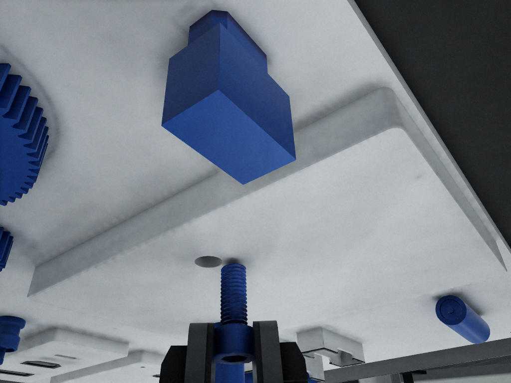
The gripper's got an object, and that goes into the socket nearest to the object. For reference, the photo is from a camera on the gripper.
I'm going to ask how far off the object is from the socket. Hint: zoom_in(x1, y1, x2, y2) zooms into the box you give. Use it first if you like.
zoom_in(180, 230, 310, 360)
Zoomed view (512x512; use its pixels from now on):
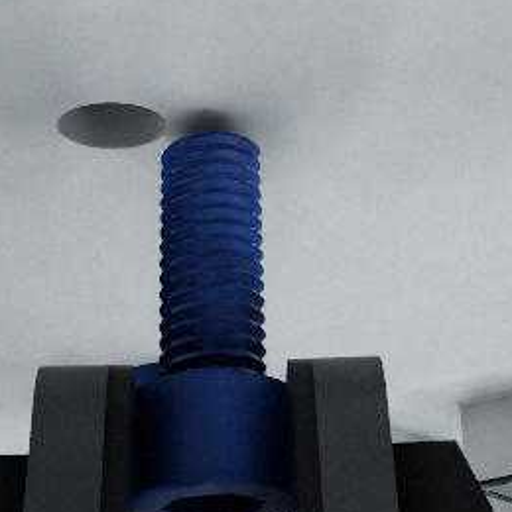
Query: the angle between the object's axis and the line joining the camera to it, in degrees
64
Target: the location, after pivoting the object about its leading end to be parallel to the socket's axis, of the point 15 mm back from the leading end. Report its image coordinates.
(211, 328)
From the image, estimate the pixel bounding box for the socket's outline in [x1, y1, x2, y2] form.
[57, 104, 165, 149]
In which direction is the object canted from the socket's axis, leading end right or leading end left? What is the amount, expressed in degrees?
0°
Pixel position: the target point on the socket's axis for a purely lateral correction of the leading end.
(111, 153)
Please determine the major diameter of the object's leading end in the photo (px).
99
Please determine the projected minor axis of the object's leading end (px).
44
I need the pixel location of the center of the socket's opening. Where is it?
(111, 127)
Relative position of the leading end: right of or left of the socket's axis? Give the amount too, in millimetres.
8.2 mm right
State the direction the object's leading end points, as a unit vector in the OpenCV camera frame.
[-0.03, -0.80, 0.59]
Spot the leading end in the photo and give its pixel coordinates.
(210, 151)
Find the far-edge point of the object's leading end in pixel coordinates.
(209, 172)
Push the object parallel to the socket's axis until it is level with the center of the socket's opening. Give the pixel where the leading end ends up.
(210, 125)
